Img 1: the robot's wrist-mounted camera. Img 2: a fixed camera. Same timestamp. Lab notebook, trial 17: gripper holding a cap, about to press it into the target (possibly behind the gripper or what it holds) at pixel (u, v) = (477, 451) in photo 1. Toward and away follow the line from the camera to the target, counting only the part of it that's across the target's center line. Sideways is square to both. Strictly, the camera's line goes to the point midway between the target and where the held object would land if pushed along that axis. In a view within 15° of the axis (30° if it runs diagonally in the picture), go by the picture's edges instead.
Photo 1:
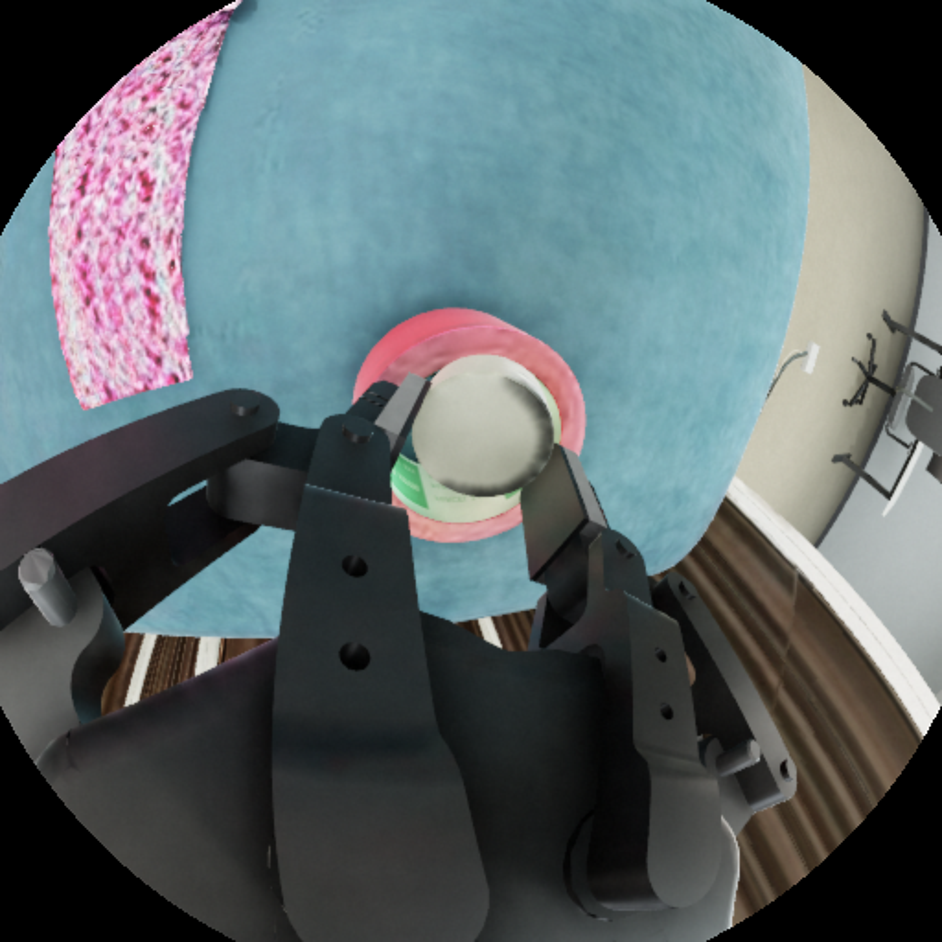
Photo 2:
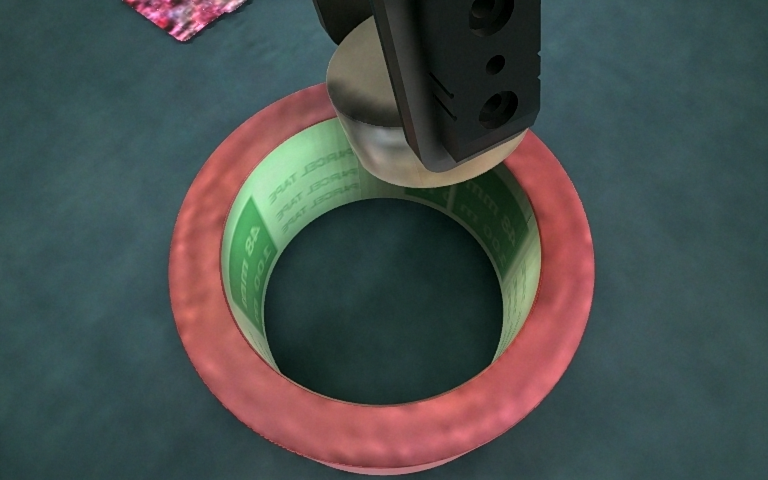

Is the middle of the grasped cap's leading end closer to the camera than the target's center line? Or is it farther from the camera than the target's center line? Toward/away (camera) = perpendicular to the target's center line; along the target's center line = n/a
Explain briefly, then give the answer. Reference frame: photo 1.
Photo 1: leading end at x=484, y=414, target at x=477, y=451
Photo 2: leading end at x=438, y=119, target at x=380, y=240
Let g be the gap along the axis, d the offset away from photo 1's camera, and s the offset to the right in photo 1
s ≈ 9.3 mm
In photo 1 it looks -9.5 mm out along the axis: 0.57 g + 0.82 d - 0.05 s = -9.5
In photo 2 it looks 26.2 mm out along the axis: 0.41 g - 0.89 d - 0.2 s = 26.2
Solving: g = 17.7 mm, d = -23.4 mm
Final answer: closer
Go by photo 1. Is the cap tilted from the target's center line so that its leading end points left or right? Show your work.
Leading end at x=484, y=414
10 mm back along its center line: x=483, y=428
If it were straight, that would be at x=494, y=427
The difference has a component of 9.2 px left
At about 3.34 px/mm, that's 9.2 / 3.34 = 2.8 mm
Its tail end leans asin(2.8 / 10) = 16° that way, so its leading end points right
Final answer: right
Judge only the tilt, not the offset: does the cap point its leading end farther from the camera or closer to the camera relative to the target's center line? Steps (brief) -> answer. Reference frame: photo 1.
Leading end at x=484, y=414
10 mm back along its center line: x=483, y=428
If it were straight, that would be at x=494, y=427
The difference has a component of 4.2 px closer to the camera
At about 2.83 px/mm, that's 4.2 / 2.83 = 1.5 mm
Its tail end leans asin(1.5 / 10) = 9° that way, so its leading end points farther from the camera
Final answer: farther
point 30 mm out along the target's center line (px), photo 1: x=501, y=496
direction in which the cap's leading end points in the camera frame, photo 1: [0.06, -0.56, 0.83]
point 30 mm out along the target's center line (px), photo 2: x=377, y=174
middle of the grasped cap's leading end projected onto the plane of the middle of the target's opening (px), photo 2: x=433, y=162
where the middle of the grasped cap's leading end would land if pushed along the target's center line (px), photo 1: x=470, y=394
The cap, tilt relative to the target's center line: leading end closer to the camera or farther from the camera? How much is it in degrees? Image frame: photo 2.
11° closer
